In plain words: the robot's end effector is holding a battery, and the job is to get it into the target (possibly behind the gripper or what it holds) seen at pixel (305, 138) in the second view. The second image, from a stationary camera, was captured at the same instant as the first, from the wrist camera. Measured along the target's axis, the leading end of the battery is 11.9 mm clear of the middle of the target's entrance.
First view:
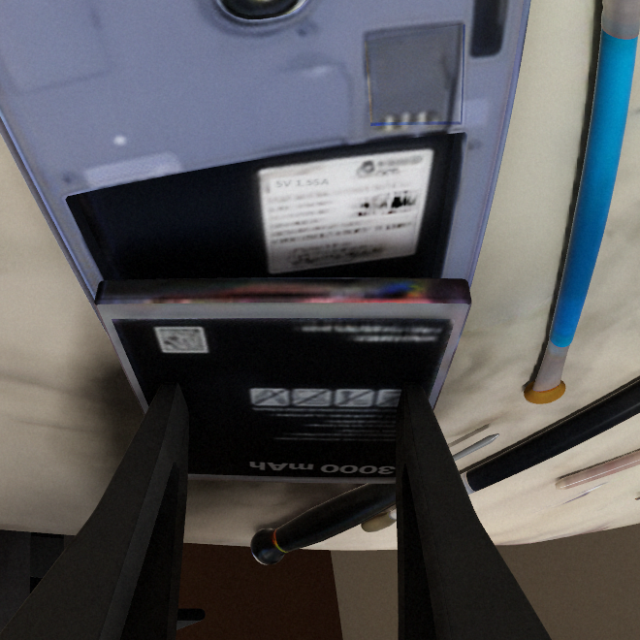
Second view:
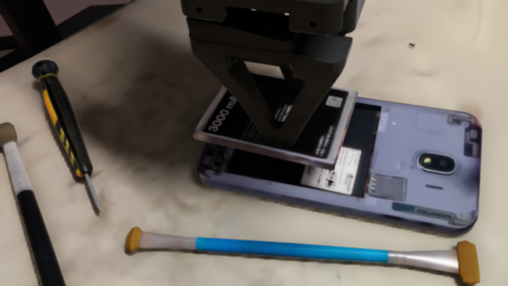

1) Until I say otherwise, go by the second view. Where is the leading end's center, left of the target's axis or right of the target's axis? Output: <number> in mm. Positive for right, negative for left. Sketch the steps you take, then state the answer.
Leading end at [278, 117], target at [305, 138]
Gap along the axis ≈ 11.9 mm
Pushed straight in, it lands at [279, 130]
Its miss has a component of 24.9 px left
Scale that way ≈ 1.7 px/mm
Offset = 24.9 / 1.7 = 14.6 mm
So: -14.6

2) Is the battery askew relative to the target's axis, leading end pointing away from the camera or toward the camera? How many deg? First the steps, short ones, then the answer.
If it were straight, the battery would be seen about 40° from end-on
It's seen about 48° from end-on
Its rear end leans 48 - 40 = 8° away from the camera, so its leading end points toward the camera
So: toward, 8°

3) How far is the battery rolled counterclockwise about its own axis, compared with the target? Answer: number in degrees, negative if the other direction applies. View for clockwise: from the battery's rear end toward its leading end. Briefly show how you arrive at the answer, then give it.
Across its leading end, its midline runs from [214, 104] to [346, 132]
Matched to the target, that would run from [213, 105] to [346, 130]
So it's rolled about 2° clockwise
So: -2

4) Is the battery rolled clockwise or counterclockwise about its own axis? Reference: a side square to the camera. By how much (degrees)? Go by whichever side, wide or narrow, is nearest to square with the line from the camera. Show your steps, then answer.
Across its leading end, its midline runs from [214, 104] to [346, 132]
Square to the camera, that would run from [209, 116] to [347, 118]
So it's rolled about 17° clockwise
So: clockwise, 17°

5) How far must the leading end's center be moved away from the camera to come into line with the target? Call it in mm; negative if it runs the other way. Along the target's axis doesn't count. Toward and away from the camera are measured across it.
-7.1

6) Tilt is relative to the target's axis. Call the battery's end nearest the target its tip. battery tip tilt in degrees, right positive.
-4
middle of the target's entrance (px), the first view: [286, 305]
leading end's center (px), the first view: [286, 394]
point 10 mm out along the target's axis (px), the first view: [293, 346]
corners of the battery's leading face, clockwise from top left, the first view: [97, 279], [469, 277], [404, 466], [175, 462]
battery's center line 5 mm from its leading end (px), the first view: [286, 415]
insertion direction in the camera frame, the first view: [-0.07, -0.84, 0.54]
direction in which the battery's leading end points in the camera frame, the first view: [0.09, -0.84, 0.54]
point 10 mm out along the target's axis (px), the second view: [304, 127]
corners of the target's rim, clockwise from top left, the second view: [255, 87], [382, 105], [364, 199], [223, 172]
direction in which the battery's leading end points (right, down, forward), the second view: [0.02, 0.71, 0.70]
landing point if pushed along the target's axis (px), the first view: [279, 348]
